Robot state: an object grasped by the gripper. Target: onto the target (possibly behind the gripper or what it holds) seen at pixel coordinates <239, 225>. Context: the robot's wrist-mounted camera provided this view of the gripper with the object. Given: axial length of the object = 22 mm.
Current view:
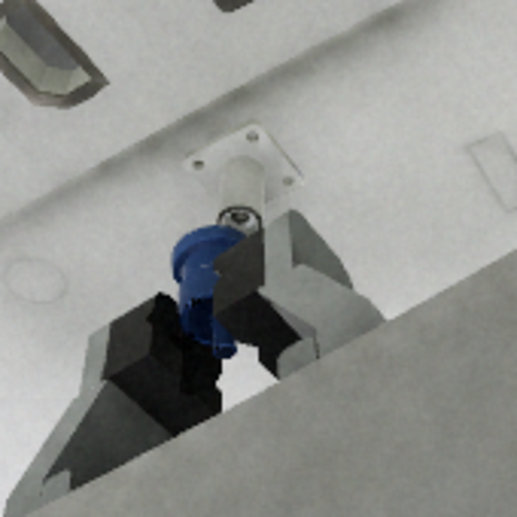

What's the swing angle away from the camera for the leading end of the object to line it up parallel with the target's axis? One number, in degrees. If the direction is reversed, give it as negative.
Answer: -0.8
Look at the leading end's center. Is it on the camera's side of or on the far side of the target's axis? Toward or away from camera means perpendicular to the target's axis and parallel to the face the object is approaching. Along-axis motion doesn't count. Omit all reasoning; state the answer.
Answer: camera's side
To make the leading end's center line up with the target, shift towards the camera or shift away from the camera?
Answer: away
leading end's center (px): x=212, y=255
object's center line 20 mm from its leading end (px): x=224, y=342
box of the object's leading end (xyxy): [170, 223, 255, 285]
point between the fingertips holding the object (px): x=218, y=293
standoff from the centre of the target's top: 10.7 mm
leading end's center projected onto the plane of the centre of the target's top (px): x=217, y=214
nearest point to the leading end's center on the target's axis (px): x=236, y=266
